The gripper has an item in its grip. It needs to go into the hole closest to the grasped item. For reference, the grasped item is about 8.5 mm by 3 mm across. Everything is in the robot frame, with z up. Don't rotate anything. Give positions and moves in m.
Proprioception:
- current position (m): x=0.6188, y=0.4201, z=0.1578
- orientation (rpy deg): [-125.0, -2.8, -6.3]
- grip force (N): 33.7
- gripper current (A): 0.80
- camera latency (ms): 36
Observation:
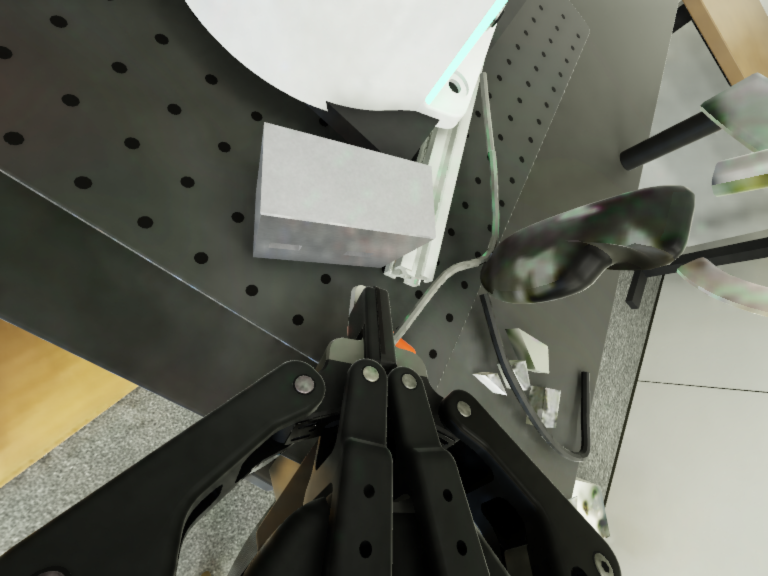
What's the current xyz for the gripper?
x=0.6188, y=0.4201, z=0.1578

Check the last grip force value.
33.7 N
